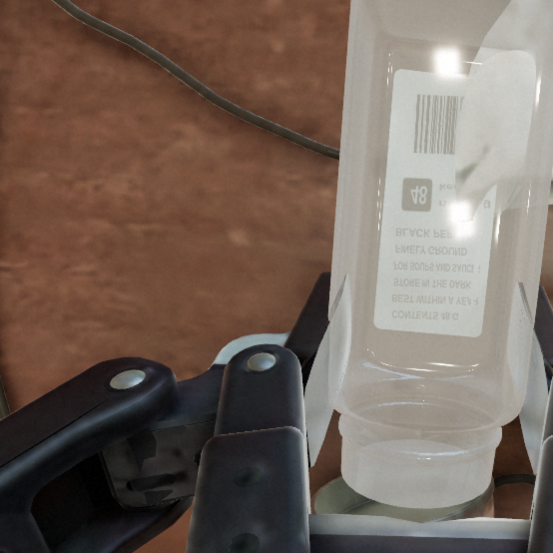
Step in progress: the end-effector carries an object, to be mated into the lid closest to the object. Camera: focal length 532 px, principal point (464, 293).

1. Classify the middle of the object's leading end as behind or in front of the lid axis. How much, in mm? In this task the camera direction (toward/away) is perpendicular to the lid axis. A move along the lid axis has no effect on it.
in front, 2.5 mm

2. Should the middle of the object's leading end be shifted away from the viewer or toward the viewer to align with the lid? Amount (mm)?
away, 2.5 mm

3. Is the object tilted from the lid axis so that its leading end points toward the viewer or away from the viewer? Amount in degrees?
away, 7.3°

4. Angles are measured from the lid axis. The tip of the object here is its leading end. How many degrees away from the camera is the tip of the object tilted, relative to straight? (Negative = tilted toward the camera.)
7.3°
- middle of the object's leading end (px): (417, 470)
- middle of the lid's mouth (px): (403, 488)
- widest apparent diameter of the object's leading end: 150 px
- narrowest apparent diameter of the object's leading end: 67 px
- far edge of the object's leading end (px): (415, 441)
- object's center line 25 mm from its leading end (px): (426, 370)
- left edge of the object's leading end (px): (340, 468)
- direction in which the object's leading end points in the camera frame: [-0.10, 0.99, 0.11]
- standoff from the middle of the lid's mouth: 4.8 mm
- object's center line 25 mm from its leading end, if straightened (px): (408, 368)
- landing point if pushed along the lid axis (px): (418, 490)
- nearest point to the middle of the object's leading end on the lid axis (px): (401, 469)
